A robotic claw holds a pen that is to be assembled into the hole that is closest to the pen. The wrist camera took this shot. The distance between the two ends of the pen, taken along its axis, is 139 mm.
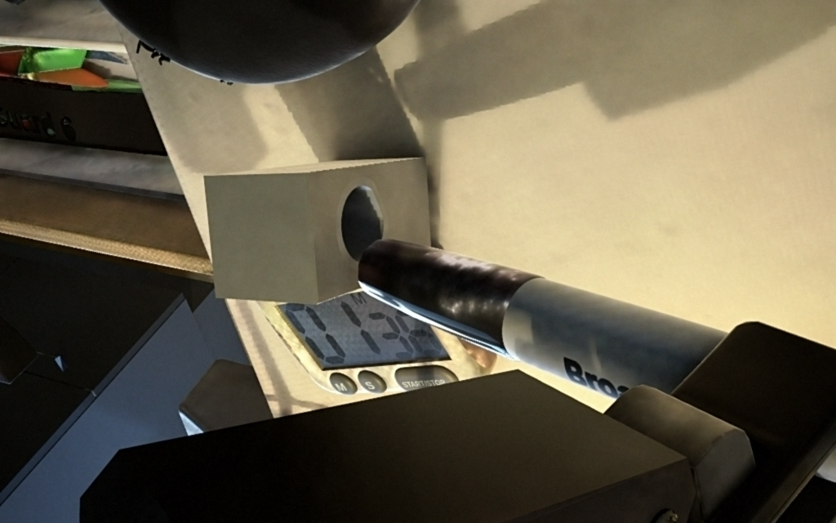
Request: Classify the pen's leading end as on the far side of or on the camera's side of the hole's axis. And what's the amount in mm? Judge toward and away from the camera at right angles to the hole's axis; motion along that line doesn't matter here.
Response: 2.1 mm to the camera's side

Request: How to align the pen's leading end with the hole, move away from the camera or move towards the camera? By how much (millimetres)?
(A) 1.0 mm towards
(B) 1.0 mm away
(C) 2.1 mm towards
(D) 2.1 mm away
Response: D

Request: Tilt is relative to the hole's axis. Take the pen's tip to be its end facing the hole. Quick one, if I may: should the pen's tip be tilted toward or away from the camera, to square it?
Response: Toward

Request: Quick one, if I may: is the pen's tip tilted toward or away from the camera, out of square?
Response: Away

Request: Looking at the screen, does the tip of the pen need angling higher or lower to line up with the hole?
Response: Lower

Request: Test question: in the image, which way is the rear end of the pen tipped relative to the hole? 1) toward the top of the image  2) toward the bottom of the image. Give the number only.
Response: 2
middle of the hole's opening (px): [363, 224]
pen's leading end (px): [379, 267]
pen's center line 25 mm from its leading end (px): [445, 289]
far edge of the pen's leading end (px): [402, 269]
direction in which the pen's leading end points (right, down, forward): [-0.66, -0.21, 0.73]
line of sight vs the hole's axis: 56 degrees
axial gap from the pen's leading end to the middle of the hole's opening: 6.8 mm
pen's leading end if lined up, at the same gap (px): [385, 224]
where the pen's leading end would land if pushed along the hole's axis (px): [357, 266]
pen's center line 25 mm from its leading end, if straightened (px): [466, 270]
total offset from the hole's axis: 11.4 mm
